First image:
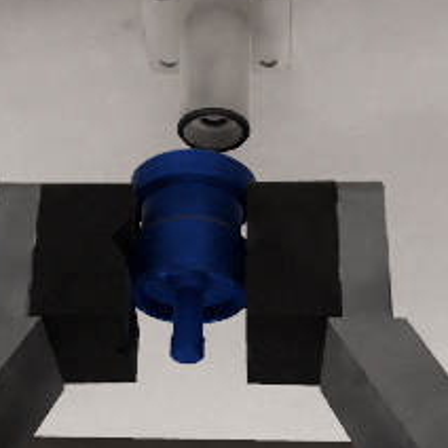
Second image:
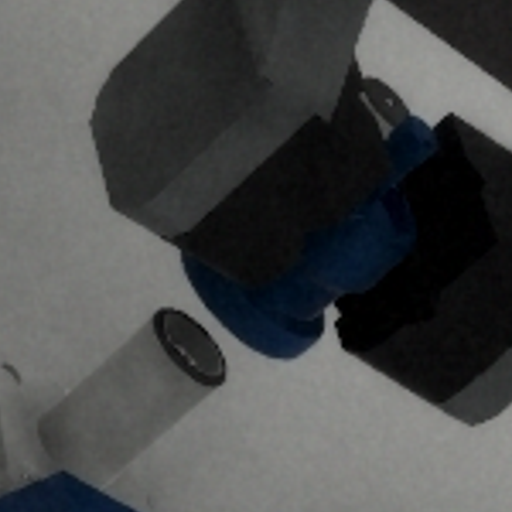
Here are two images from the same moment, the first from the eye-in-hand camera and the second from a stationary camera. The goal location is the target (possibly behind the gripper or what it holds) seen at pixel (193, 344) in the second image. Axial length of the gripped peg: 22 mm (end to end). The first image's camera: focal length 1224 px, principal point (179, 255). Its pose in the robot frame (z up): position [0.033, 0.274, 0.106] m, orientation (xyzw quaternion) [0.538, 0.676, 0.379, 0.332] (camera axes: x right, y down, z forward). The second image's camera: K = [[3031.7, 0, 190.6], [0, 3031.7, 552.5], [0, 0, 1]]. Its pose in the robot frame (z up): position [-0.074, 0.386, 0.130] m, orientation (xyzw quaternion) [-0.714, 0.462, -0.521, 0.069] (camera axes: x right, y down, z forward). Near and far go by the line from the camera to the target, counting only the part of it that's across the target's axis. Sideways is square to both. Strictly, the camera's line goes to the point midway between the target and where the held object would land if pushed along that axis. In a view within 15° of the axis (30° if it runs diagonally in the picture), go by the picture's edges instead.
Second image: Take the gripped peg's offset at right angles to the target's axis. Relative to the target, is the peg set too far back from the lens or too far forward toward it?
Too far back from the lens, 4 mm.

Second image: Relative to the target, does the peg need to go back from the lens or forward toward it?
Forward toward the lens, 4 mm.

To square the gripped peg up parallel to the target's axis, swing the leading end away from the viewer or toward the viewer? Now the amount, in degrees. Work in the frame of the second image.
toward, 1°

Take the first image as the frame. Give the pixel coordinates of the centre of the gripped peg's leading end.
(193, 182)

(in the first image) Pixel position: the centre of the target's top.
(213, 133)

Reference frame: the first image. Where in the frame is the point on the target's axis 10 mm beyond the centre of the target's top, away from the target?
(211, 208)

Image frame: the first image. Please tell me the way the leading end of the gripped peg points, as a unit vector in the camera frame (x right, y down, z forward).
[0.03, -0.87, 0.50]

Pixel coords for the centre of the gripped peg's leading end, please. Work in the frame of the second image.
(239, 296)

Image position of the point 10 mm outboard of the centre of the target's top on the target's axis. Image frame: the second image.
(274, 270)

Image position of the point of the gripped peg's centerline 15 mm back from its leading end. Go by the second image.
(361, 185)

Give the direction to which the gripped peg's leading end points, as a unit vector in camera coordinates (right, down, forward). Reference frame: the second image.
[-0.68, 0.58, 0.46]

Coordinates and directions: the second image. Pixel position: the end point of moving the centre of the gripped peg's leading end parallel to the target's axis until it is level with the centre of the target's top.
(205, 326)

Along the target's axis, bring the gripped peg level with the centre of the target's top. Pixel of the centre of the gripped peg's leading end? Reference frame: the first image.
(194, 152)

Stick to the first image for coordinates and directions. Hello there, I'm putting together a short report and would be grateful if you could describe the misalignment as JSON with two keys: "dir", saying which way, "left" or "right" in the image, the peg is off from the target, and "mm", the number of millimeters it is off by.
{"dir": "left", "mm": 2}

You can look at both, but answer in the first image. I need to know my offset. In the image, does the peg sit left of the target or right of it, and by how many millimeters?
Left of it, 2 mm

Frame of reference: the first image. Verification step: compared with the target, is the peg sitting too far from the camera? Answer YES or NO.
YES

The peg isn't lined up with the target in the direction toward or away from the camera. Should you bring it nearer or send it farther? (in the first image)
Nearer
